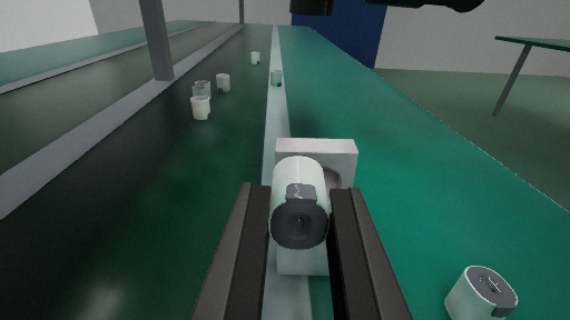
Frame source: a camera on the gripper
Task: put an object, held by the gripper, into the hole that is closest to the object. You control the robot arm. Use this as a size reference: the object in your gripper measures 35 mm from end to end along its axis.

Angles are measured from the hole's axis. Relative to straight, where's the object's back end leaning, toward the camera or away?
It's leaning toward the camera.
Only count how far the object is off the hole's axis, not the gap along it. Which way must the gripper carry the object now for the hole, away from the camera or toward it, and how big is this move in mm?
Away from the camera, 17.0 mm.
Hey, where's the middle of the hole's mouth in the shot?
x=318, y=187
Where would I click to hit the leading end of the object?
x=297, y=180
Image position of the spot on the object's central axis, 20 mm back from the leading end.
x=298, y=203
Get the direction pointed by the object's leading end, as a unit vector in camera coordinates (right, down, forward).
[0.03, -0.48, 0.88]
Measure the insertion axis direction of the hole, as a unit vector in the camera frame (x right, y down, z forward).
[0.03, -0.52, 0.86]
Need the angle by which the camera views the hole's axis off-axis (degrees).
37
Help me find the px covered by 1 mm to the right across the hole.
1.6
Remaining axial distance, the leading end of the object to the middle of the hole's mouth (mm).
15.0 mm
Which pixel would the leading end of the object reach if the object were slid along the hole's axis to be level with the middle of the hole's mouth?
x=297, y=165
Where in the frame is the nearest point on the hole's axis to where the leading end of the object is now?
x=320, y=203
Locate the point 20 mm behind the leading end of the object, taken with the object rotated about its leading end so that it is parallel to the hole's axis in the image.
x=298, y=205
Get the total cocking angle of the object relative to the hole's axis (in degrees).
3
